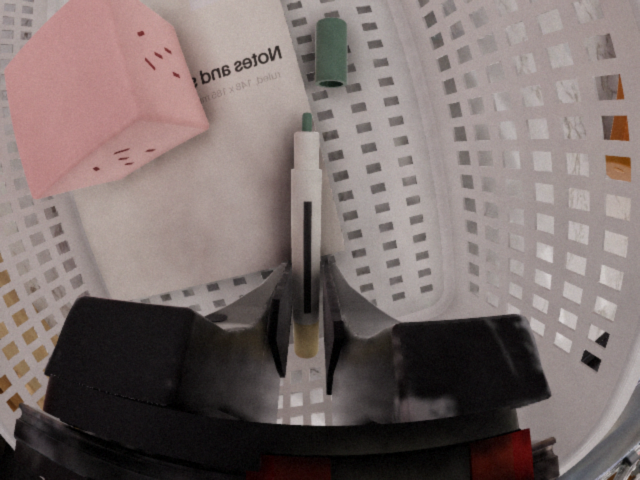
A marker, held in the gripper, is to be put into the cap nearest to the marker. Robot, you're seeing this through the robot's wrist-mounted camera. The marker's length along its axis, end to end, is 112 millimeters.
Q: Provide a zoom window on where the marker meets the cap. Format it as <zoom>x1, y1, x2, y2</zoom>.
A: <zoom>220, 40, 370, 190</zoom>
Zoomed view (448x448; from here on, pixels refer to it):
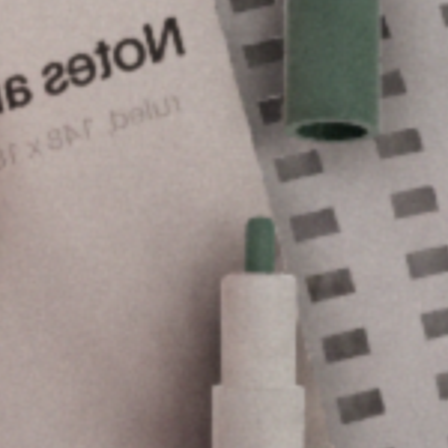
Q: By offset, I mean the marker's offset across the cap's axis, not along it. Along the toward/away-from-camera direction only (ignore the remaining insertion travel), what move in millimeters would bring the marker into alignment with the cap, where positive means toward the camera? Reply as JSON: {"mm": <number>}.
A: {"mm": -8.7}
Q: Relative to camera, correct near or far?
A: Far
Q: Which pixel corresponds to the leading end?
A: [260, 215]
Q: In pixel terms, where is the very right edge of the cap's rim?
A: [368, 132]
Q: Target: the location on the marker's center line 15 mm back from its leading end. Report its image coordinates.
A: [258, 326]
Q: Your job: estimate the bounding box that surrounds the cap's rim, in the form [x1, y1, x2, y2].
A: [295, 121, 367, 140]
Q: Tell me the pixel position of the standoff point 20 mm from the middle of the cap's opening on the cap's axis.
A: [330, 266]
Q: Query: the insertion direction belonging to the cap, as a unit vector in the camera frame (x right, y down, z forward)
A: [0.01, -0.97, -0.24]
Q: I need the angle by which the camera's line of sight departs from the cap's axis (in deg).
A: 74.7
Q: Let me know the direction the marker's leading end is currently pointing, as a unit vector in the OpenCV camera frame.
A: [0.02, -0.95, -0.31]
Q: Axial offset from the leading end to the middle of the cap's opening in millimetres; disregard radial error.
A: 14.2 mm
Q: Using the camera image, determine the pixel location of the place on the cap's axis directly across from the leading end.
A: [331, 226]
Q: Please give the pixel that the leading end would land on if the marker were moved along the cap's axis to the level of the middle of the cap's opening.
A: [261, 114]
